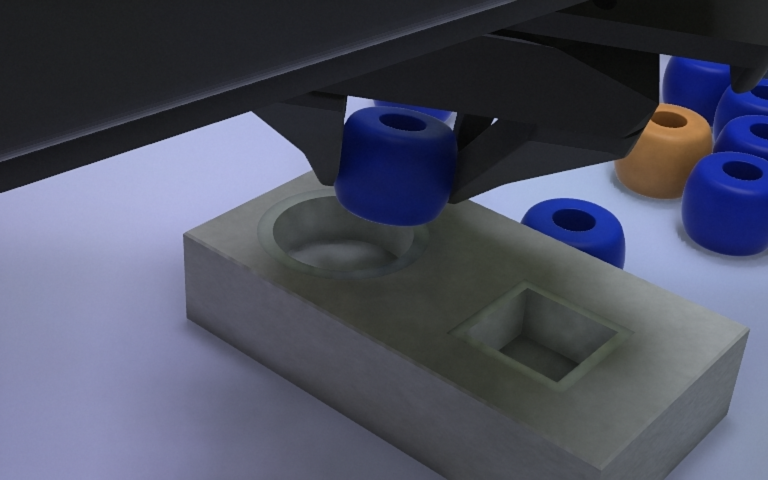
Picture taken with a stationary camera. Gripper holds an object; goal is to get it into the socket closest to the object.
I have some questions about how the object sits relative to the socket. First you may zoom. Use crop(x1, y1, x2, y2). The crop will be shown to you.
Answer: crop(270, 0, 620, 350)
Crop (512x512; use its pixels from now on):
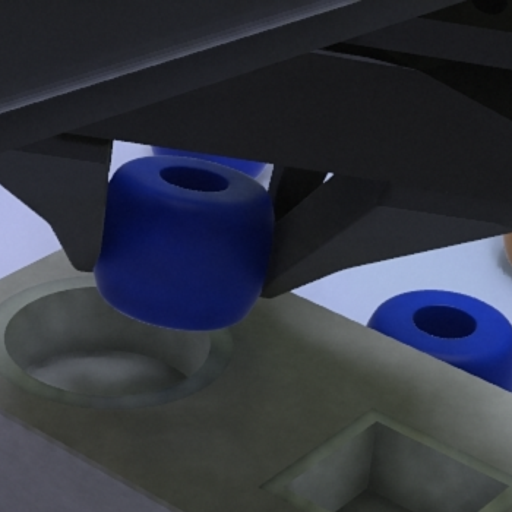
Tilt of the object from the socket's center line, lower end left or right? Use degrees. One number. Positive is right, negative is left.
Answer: -6.3
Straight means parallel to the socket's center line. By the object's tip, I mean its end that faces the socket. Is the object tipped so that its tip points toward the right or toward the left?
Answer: Its tip points toward the left.
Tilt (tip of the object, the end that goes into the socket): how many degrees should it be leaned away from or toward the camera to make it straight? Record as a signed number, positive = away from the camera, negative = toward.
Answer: 8.3°
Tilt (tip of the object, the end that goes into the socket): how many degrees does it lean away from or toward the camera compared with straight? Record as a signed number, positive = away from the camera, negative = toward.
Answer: -8.3°
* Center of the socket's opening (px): (107, 338)
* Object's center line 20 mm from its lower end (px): (193, 185)
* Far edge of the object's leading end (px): (170, 274)
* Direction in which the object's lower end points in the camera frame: [-0.16, 0.90, 0.40]
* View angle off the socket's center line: 58.0 deg
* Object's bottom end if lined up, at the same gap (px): (109, 300)
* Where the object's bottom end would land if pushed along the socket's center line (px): (169, 341)
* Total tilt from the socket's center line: 10.4 deg
